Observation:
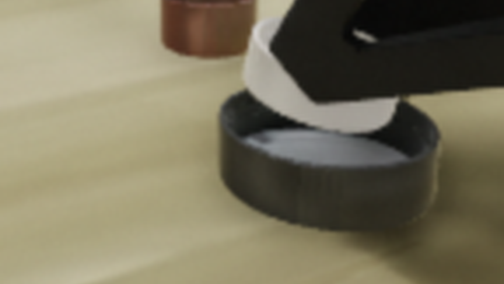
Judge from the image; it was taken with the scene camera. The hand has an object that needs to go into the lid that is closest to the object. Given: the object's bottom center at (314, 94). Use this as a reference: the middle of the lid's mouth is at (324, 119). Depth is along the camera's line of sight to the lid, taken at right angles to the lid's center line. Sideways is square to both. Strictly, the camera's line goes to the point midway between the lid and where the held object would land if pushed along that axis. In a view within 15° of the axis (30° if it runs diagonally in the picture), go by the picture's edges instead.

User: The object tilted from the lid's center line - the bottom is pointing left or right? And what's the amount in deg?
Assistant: Left, 11.7 deg
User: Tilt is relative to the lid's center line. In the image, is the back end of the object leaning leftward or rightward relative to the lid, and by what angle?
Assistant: Rightward, 11.7°
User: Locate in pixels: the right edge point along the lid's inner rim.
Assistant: (434, 130)
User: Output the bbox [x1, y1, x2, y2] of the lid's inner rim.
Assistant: [224, 81, 433, 166]
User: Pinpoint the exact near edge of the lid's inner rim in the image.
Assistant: (323, 165)
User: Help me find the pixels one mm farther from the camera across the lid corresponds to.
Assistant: 2.0
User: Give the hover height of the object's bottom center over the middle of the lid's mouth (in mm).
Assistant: 5.4 mm
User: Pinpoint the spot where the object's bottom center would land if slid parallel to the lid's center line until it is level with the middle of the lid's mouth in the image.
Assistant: (313, 117)
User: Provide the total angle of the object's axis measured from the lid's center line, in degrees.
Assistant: 12.3 deg
